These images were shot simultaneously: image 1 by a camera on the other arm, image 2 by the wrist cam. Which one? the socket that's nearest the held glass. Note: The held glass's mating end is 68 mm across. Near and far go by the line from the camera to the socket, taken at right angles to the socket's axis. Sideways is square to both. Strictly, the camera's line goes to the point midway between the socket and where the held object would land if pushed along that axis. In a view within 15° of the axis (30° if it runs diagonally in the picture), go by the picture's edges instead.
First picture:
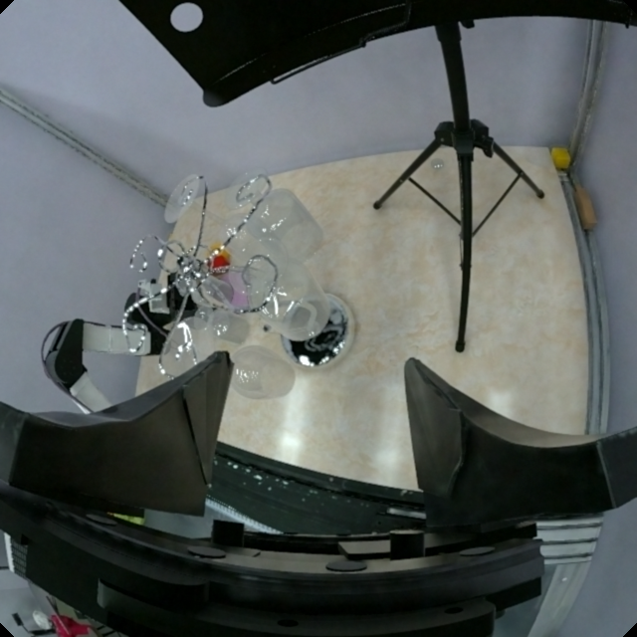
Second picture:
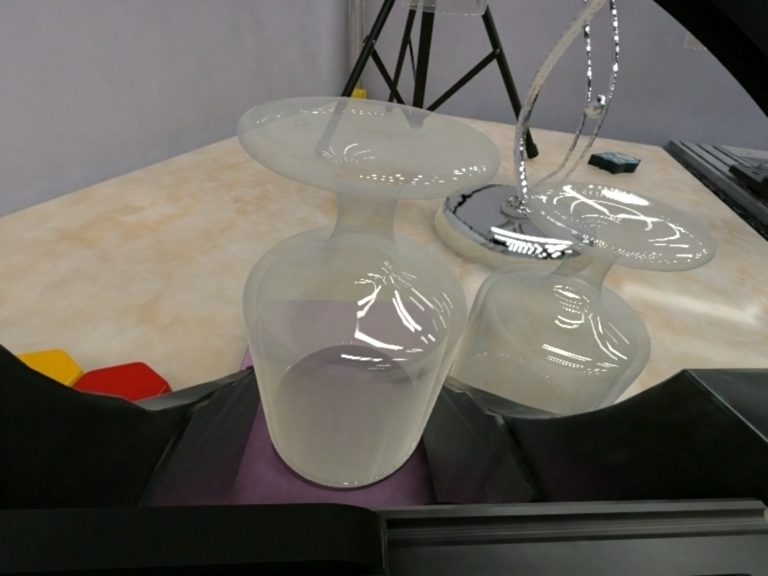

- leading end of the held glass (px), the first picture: (222,296)
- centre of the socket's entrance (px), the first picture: (222,296)
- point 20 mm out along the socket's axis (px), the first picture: (216,294)
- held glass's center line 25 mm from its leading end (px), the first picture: (214,293)
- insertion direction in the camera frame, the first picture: [0.42, 0.25, 0.87]
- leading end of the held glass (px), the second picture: (348,402)
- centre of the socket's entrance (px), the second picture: (347,404)
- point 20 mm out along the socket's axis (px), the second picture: (347,378)
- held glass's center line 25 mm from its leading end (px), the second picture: (351,368)
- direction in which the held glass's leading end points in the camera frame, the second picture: [-0.12, 0.76, 0.64]
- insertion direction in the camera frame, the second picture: [-0.07, 0.77, 0.63]
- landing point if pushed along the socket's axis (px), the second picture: (348,404)
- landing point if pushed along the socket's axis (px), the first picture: (222,296)
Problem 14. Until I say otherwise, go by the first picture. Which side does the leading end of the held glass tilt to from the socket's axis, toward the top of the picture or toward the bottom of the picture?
up
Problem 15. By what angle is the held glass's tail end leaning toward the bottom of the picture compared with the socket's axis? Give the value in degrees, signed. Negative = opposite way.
3.0
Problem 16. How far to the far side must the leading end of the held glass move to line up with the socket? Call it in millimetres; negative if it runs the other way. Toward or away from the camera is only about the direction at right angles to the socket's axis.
0.3
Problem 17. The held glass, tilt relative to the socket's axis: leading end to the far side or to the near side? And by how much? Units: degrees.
1.2 deg to the far side
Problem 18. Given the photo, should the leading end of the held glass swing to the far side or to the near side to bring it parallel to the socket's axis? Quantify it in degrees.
1.2 deg to the near side
